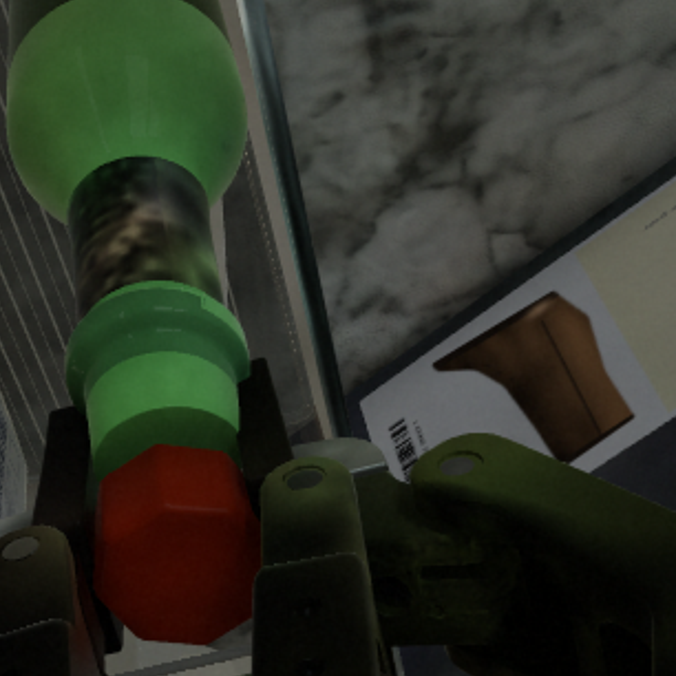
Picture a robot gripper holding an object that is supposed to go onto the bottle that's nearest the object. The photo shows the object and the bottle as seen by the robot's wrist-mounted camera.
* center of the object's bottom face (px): (177, 516)
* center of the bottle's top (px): (169, 461)
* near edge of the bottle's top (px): (163, 406)
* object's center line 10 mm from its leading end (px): (183, 562)
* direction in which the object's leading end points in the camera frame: [-0.08, -0.35, 0.93]
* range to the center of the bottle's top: 17.8 cm
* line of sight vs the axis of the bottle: 48.4°
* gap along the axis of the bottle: 6.4 mm
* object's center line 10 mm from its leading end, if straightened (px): (185, 576)

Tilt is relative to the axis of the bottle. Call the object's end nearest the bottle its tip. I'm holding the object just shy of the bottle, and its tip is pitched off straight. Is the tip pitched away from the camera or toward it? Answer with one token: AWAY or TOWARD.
AWAY

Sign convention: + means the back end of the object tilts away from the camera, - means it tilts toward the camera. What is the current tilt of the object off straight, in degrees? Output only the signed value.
-14.7

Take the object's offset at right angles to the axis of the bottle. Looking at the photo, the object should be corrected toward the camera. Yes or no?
Yes

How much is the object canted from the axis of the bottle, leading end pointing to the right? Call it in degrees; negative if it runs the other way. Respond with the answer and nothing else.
0.3
